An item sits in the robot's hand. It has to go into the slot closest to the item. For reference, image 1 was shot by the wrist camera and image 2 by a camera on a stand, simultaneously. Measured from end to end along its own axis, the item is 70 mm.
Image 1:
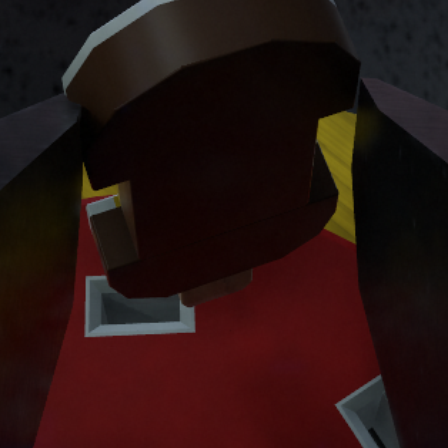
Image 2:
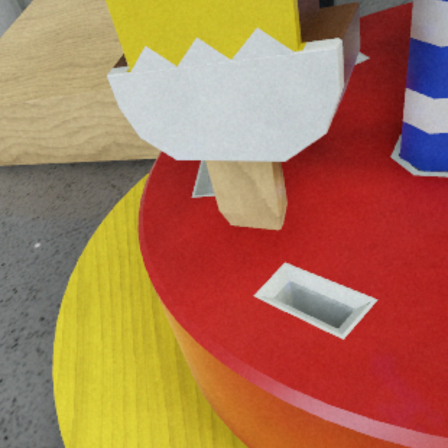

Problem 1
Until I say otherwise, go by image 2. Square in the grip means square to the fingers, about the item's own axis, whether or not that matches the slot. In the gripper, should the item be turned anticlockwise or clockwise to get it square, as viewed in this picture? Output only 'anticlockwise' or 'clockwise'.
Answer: clockwise
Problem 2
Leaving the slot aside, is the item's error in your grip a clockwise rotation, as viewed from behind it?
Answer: No
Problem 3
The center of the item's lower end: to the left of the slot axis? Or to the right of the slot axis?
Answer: Left
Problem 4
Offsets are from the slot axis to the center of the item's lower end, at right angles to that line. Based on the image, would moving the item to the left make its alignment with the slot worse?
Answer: Yes
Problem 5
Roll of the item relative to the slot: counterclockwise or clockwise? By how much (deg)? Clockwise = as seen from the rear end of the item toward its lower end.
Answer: 17° counterclockwise
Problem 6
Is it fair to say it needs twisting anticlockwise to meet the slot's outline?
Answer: No
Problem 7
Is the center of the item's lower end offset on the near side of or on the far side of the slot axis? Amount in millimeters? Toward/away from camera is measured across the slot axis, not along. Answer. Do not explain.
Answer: 7.8 mm to the far side
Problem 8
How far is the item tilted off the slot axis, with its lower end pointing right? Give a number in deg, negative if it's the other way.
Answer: +1
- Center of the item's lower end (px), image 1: (213,293)
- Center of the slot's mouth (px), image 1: (139,304)
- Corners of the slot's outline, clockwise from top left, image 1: (93,284), (185,280), (186,324), (93,328)
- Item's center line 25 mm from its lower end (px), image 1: (213,217)
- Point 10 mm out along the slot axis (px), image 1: (135,278)
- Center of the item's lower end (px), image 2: (256,225)
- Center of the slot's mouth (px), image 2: (311,297)
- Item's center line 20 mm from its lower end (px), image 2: (232,116)
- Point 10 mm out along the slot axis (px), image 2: (307,254)
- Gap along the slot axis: 9.2 mm
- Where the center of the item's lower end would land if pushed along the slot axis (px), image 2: (263,264)
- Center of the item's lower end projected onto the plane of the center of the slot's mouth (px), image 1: (214,317)
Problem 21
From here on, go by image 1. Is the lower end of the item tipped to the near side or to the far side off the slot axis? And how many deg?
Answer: 1° to the near side
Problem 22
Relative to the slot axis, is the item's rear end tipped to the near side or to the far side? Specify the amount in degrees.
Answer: 1° to the far side
